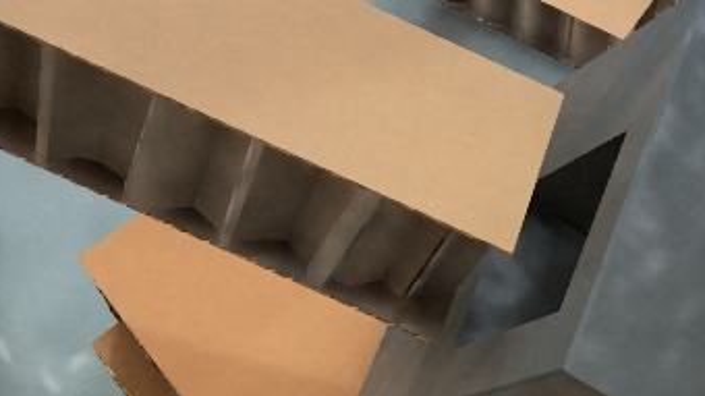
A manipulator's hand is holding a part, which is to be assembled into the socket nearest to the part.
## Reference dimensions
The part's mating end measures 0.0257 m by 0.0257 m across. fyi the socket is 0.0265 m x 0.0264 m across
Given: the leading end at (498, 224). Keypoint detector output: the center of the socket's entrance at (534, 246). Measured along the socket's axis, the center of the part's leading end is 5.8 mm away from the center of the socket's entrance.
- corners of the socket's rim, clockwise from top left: (514, 192), (627, 129), (559, 311), (450, 351)
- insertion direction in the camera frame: [0.85, 0.47, 0.23]
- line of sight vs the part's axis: 80.5°
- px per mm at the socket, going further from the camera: 2.8
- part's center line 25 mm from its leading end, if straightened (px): (337, 126)
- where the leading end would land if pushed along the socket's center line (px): (533, 246)

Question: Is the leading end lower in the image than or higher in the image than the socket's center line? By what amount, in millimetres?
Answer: 0.1 mm lower

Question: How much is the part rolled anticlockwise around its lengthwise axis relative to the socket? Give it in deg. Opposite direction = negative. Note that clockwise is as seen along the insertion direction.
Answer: 9.7

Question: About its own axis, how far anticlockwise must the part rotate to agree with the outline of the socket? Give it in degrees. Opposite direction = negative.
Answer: -9.7

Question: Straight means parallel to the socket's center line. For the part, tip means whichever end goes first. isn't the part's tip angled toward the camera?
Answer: yes

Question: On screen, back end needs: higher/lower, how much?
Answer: Higher, 6.8°
